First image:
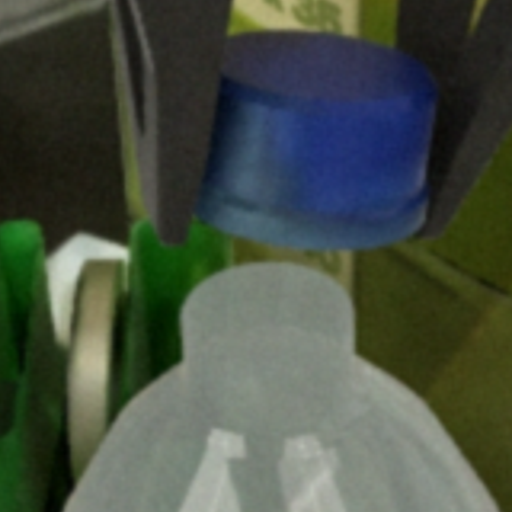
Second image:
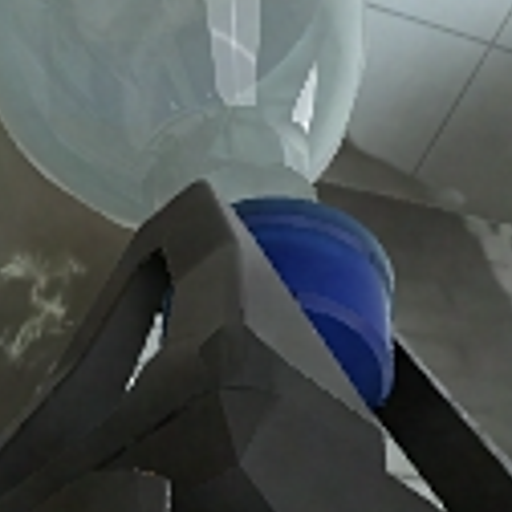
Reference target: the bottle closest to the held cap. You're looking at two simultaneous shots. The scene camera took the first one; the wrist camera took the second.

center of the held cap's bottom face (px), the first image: (299, 198)
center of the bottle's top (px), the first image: (266, 313)
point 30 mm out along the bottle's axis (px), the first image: (259, 147)
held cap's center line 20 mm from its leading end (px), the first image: (317, 63)
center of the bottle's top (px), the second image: (244, 223)
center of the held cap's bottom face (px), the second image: (276, 288)
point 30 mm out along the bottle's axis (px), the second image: (290, 347)
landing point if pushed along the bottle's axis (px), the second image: (242, 195)
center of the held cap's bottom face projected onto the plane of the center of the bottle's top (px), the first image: (302, 323)
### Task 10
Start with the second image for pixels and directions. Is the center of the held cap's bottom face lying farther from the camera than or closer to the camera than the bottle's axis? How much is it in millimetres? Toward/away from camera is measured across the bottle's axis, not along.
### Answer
closer, 5.9 mm
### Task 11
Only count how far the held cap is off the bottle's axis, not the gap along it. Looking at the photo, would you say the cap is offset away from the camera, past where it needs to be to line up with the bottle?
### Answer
No
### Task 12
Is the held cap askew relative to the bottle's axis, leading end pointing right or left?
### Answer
right
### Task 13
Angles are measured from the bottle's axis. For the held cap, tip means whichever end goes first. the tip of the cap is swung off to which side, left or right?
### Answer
right
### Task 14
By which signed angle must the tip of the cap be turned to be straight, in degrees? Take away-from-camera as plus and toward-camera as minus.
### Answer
-5°
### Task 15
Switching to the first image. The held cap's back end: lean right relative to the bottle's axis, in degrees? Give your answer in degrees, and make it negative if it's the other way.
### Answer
9
